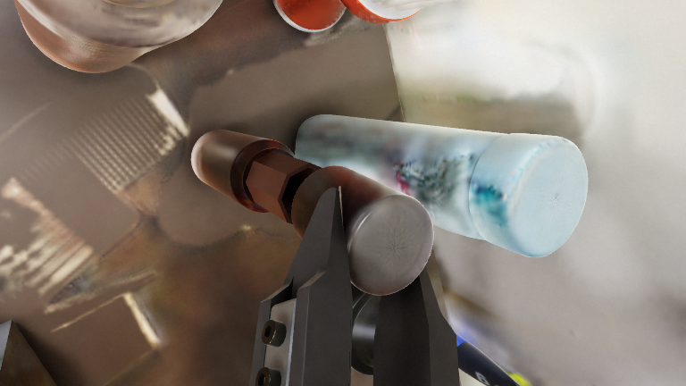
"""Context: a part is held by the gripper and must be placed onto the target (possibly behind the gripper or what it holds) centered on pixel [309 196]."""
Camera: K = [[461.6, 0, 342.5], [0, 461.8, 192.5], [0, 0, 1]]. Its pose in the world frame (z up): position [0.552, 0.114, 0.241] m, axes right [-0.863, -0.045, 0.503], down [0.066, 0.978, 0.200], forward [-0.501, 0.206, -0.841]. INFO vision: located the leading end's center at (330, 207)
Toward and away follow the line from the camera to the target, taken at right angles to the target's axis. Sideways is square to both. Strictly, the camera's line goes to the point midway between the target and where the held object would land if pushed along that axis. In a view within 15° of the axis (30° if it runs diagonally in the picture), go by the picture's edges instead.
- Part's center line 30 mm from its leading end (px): (379, 237)
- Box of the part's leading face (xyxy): [291, 165, 367, 248]
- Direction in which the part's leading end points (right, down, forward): [-0.47, -0.26, 0.84]
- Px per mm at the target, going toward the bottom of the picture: 2.8
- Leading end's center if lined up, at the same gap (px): (325, 203)
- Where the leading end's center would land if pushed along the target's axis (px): (314, 199)

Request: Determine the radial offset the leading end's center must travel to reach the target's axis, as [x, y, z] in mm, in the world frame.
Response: [2.1, -1.4, 0.0]

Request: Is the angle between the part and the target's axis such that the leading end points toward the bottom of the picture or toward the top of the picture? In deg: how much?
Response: Up, 4 degrees

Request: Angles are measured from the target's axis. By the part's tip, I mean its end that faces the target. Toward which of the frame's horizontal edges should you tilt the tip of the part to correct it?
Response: Toward the bottom edge

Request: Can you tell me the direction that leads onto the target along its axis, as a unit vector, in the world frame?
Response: [0.00, 0.00, -1.00]

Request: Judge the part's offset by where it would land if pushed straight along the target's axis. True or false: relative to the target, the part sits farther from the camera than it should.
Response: True

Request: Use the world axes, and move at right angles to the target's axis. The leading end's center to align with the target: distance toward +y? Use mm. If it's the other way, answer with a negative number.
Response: -1

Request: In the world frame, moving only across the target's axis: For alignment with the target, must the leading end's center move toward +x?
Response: Yes

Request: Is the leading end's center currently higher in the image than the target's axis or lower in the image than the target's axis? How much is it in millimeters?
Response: 0 mm

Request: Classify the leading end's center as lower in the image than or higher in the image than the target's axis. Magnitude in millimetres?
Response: 0 mm

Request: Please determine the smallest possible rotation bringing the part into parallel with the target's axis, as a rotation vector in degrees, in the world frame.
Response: [3, -2, 0]
